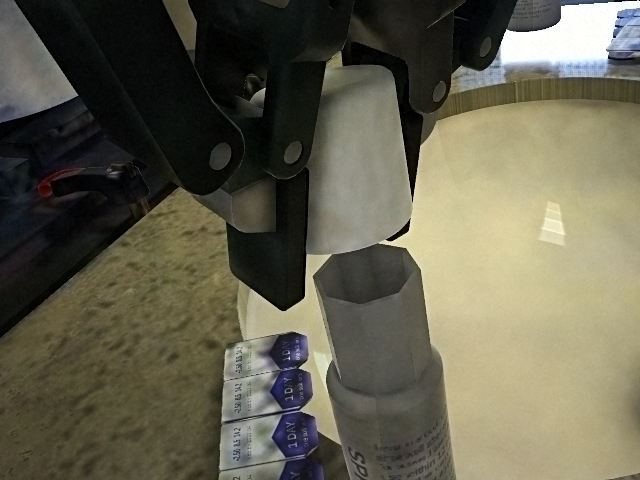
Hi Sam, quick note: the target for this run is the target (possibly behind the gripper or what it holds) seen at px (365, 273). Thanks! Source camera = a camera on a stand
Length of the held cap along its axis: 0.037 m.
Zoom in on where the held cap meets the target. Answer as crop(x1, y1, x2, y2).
crop(170, 60, 540, 430)
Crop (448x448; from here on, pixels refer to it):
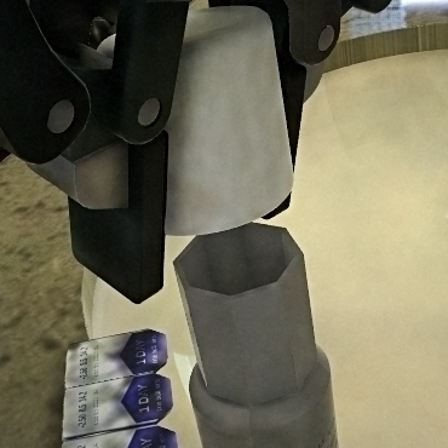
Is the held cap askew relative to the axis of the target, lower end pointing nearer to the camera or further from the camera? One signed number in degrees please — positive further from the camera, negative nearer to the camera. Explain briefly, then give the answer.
If it were straight, the held cap would be seen about 59° from end-on
It's seen about 67° from end-on
Its top leans 67 - 59 = 8° further from the camera, so its lower end points nearer to the camera
So: -8
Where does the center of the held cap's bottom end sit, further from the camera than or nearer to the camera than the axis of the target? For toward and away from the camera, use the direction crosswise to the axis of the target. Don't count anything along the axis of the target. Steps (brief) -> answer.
Lower end at [211, 200], target at [236, 257]
Gap along the axis ≈ 19.5 mm
Pushed straight on, it lands at [226, 274]
Its miss has a component of 13.9 px nearer to the camera
Scale that way ≈ 2.63 px/mm
Offset = 13.9 / 2.63 = 5.3 mm
So: nearer
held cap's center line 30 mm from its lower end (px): [184, 60]
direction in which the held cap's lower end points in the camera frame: [0.19, 0.89, 0.41]
